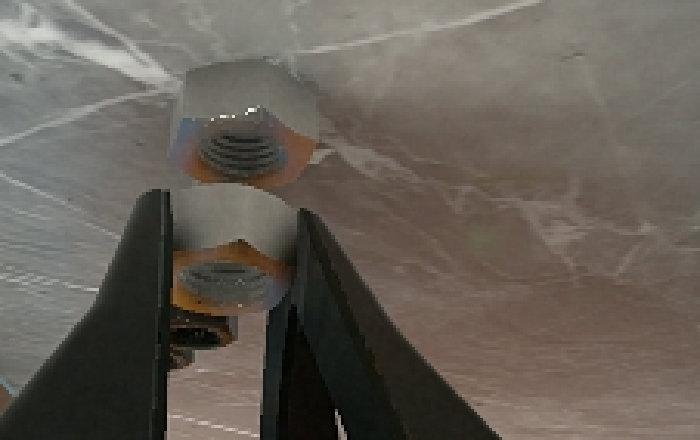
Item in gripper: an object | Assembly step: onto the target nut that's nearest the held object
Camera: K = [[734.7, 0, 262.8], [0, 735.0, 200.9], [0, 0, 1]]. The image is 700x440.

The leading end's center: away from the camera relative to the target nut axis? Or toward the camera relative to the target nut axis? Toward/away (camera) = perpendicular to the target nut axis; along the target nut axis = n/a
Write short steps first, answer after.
Leading end at (226, 221), target nut at (241, 157)
Gap along the axis ≈ 11.1 mm
Pushed straight on, it lands at (228, 164)
Its miss has a component of 7.3 px away from the camera
Scale that way ≈ 3.07 px/mm
Offset = 7.3 / 3.07 = 2.4 mm
Answer: away

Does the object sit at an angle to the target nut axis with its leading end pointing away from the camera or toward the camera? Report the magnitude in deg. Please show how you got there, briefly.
If it were straight, the object would be seen about 62° from end-on
It's seen about 59° from end-on
Its rear end leans 62 - 59 = 3° toward the camera, so its leading end points away from the camera
Answer: away, 3°
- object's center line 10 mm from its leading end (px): (223, 274)
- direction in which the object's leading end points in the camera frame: [0.02, -0.84, 0.55]
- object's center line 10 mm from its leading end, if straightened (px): (224, 276)
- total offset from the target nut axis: 3.1 mm
